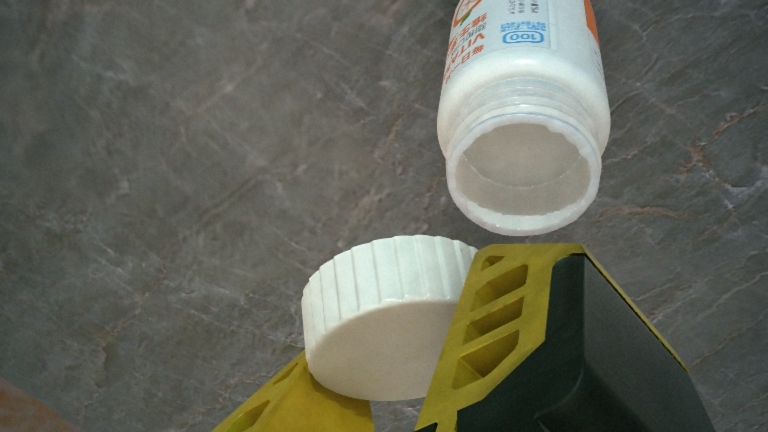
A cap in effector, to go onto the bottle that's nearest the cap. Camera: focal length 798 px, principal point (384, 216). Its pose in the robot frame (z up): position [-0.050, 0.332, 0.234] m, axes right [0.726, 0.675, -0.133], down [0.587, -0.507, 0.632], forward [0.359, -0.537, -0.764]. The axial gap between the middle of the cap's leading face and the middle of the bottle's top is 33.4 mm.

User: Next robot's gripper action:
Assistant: Swing the cap's back end 15° left and 12° closer to the camera, pivoting on its leading end. Move the cap 25 mm right and 8 mm closer to the camera. Then push it straight on.
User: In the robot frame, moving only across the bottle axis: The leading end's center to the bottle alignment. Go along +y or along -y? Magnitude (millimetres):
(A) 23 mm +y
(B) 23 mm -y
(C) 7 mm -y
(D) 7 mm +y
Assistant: A
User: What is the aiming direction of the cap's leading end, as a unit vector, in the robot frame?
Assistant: [-0.32, -0.03, -0.95]
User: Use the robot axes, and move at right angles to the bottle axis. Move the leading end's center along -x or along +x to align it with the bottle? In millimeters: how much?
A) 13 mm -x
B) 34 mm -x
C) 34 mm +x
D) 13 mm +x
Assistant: D
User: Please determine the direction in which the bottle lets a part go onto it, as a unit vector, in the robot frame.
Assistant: [0.00, 0.00, -1.00]
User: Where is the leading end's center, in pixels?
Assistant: (399, 294)
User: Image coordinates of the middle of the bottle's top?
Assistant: (521, 179)
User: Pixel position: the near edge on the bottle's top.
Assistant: (531, 114)
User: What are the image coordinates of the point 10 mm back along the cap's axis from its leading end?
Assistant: (406, 335)
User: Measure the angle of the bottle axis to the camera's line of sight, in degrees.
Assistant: 37°
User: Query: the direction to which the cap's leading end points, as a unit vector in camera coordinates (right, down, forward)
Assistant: [-0.12, -0.77, 0.62]
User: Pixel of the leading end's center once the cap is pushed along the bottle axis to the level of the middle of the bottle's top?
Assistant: (415, 198)
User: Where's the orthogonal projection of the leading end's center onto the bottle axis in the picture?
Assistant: (521, 277)
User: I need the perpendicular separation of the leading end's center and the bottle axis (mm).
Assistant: 26 mm
